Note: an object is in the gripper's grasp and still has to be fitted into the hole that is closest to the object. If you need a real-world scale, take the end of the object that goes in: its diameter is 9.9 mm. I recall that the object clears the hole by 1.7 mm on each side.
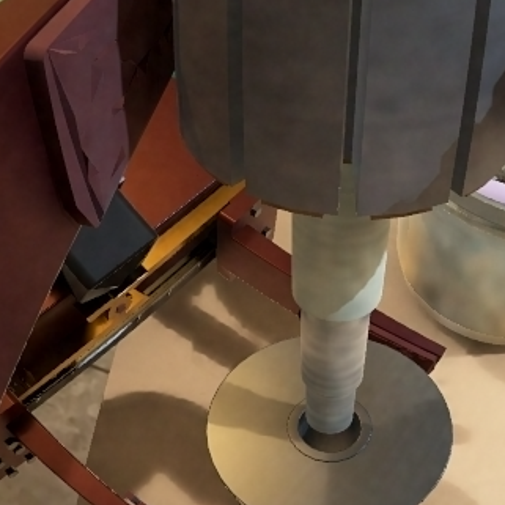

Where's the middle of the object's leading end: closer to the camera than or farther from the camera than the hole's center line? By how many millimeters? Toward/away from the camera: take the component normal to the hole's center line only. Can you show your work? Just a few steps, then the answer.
Bottom at (329, 417), hole at (329, 426)
Gap along the axis ≈ 5.6 mm
Pushed straight in, it lands at (329, 426)
Its miss has a component of 0.2 px farther from the camera
Scale that way ≈ 3.67 px/mm
Offset = 0.2 / 3.67 = 0.1 mm
So: 0.1 mm farther
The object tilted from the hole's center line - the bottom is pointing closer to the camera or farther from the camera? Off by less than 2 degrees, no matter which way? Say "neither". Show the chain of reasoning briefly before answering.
Bottom at (329, 417)
50 mm back along its center line: (338, 269)
If it were straight, that would be at (332, 303)
The difference has a component of 36.4 px farther from the camera
At about 4.84 px/mm, that's 36.4 / 4.84 = 7.5 mm
Its back end leans asin(7.5 / 50) = 9° that way, so its bottom points closer to the camera
So: closer
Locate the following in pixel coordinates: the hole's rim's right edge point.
(360, 426)
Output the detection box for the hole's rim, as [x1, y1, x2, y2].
[298, 401, 360, 452]
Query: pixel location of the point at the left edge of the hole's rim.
(298, 424)
